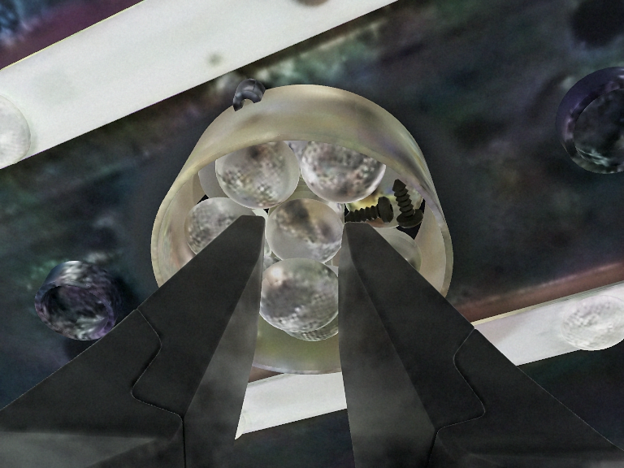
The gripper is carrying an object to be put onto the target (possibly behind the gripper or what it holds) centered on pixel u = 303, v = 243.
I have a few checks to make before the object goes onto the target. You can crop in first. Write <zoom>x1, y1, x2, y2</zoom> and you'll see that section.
<zoom>250, 180, 420, 350</zoom>
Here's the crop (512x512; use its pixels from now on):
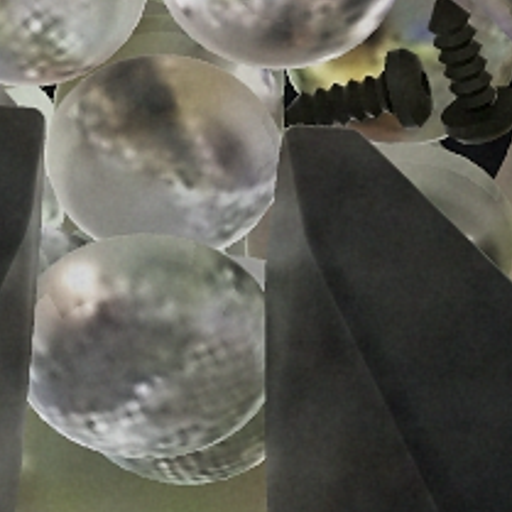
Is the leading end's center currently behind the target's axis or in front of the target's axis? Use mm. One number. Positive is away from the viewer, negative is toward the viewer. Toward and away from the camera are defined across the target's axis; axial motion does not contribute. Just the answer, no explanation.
0.5
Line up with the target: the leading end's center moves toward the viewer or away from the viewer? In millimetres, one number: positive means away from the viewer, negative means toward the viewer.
-0.5
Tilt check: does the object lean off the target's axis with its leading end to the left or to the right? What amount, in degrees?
left, 3 degrees
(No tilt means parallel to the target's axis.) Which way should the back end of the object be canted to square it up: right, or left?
It should be canted left.
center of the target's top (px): (160, 190)
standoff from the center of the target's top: 14.1 mm
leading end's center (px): (146, 338)
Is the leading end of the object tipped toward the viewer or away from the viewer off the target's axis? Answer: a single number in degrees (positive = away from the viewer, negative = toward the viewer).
1
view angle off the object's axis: 40 degrees
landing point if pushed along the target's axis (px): (161, 196)
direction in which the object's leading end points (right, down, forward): [-0.01, -0.56, 0.83]
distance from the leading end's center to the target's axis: 0.5 mm
